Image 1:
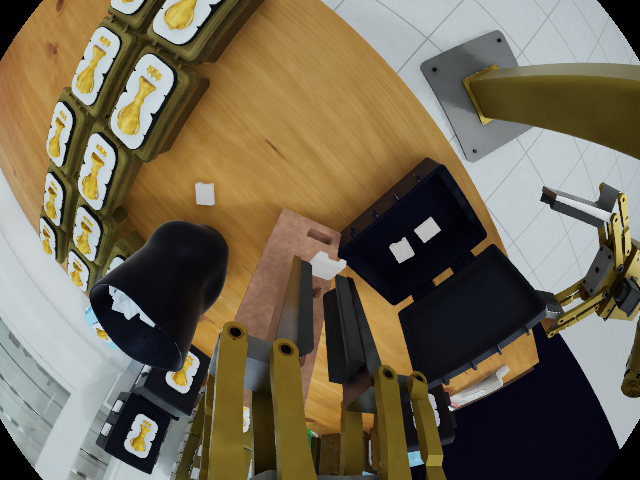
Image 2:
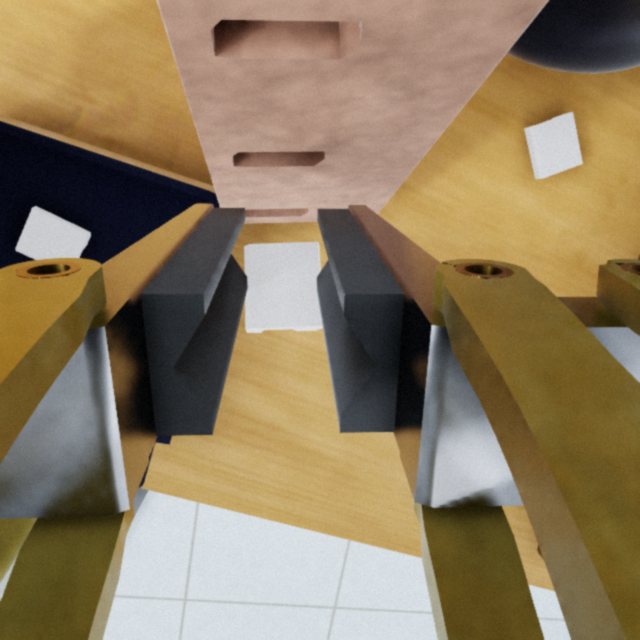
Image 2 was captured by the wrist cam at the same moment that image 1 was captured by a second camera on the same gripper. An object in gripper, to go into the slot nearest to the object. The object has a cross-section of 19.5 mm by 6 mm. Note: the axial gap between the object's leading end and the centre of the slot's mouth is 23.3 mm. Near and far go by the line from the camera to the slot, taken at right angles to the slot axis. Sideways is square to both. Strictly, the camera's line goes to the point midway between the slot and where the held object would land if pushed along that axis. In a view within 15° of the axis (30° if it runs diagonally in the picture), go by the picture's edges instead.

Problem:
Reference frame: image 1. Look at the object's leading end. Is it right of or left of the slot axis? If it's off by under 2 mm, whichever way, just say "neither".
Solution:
neither

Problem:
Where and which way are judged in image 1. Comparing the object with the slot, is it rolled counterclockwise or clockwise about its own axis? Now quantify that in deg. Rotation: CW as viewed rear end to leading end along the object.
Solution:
Counterclockwise, 4°

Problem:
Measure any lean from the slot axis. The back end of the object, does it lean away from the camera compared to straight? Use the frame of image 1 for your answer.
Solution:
No
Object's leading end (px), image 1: (318, 272)
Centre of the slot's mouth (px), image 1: (305, 287)
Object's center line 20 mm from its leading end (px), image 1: (330, 260)
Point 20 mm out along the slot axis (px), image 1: (315, 274)
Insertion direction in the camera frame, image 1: [-0.38, 0.58, 0.72]
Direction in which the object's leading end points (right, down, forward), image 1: [-0.37, 0.45, 0.81]
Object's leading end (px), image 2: (282, 246)
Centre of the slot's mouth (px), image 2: (279, 159)
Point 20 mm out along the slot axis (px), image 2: (282, 234)
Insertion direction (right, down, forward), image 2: [-0.05, -1.00, 0.06]
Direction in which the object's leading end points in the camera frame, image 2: [-0.04, -0.98, 0.21]
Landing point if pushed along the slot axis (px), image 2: (278, 159)
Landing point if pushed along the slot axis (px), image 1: (306, 287)

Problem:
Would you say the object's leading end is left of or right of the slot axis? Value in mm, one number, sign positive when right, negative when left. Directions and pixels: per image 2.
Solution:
-0.2
